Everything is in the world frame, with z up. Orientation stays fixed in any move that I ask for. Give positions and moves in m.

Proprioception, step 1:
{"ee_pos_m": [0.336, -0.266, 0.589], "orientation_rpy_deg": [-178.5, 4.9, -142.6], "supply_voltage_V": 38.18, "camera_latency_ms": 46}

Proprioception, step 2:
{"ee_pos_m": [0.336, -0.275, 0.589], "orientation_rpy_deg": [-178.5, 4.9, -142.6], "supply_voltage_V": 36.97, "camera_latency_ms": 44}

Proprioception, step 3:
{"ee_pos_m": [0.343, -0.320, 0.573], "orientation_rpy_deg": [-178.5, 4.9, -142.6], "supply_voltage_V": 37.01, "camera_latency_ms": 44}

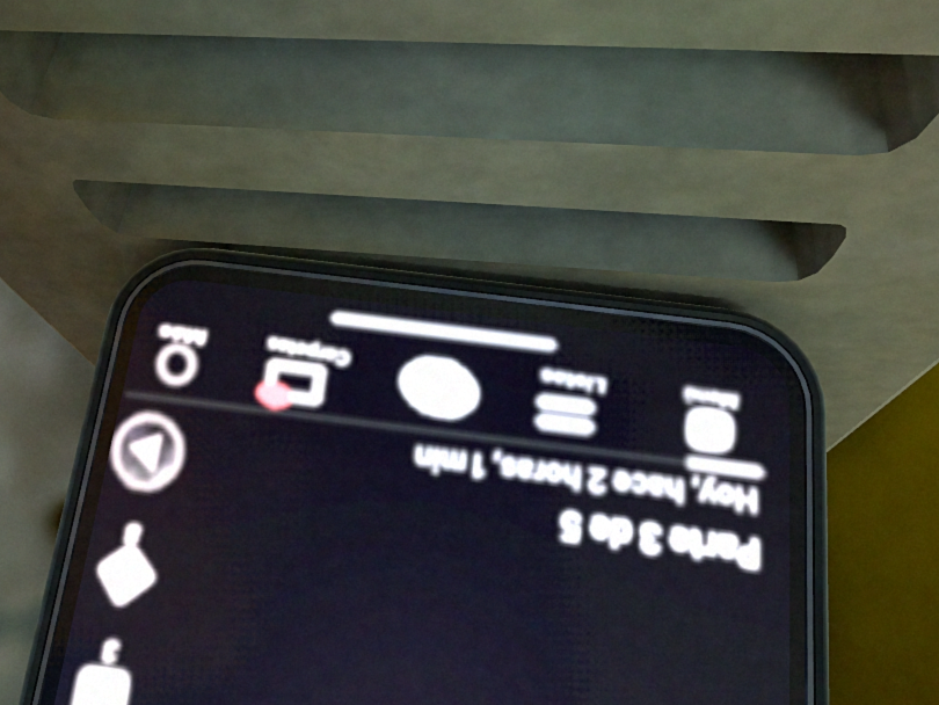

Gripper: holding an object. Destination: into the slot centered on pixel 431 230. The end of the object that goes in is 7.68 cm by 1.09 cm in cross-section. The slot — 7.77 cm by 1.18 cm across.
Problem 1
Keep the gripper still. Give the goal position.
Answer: [0.343, -0.320, 0.573]
